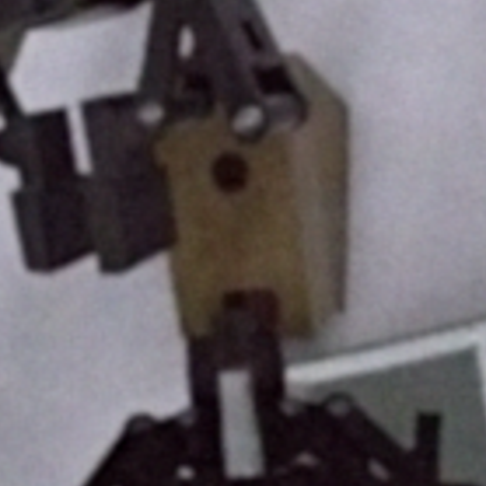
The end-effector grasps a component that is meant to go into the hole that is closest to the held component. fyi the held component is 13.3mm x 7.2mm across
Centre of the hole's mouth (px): (251, 309)
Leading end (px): (229, 322)
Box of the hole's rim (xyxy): [220, 289, 282, 328]
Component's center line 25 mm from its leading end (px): (234, 367)
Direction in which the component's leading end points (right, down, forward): [0.01, -0.29, 0.96]
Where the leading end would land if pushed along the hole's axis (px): (242, 310)
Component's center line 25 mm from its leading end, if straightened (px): (189, 356)

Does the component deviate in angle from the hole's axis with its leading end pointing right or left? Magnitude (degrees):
Left, 26°

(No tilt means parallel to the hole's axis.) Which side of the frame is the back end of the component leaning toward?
Right

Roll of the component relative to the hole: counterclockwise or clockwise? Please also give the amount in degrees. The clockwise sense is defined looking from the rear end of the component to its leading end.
Clockwise, 4°

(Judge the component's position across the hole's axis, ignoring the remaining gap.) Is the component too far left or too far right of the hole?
left

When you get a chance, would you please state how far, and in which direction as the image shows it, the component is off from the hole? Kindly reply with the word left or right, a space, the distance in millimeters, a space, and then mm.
left 2.7 mm

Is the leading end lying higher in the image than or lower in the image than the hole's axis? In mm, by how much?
Lower, 0.8 mm

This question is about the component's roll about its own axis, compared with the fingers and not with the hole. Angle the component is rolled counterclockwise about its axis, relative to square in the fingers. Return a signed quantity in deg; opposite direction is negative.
2
